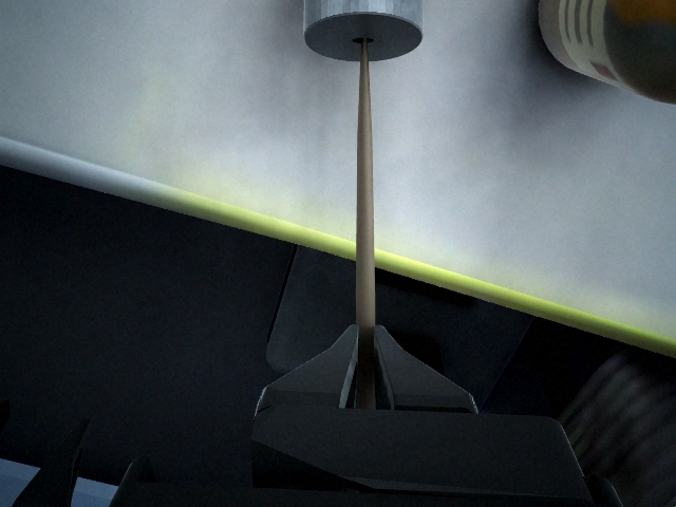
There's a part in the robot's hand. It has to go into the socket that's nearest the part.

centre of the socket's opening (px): (363, 40)
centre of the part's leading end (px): (364, 38)
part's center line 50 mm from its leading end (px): (364, 176)
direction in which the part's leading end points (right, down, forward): [-0.01, -1.00, -0.09]
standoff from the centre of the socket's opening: 1 mm
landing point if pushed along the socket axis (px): (364, 37)
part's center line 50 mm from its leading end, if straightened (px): (362, 175)
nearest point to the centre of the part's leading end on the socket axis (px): (363, 42)
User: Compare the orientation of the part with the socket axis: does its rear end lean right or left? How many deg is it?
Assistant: right, 1°
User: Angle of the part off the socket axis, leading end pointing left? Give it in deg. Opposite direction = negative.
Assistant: +1
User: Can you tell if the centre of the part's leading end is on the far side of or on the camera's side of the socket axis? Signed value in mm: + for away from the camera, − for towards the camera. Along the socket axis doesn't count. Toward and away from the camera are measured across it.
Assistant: -3
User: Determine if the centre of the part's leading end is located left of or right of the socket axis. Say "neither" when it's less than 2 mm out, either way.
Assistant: neither
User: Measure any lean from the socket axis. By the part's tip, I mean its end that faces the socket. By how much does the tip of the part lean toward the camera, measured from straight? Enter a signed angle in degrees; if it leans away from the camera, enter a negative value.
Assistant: 5°
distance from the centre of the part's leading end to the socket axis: 3 mm
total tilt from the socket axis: 5°
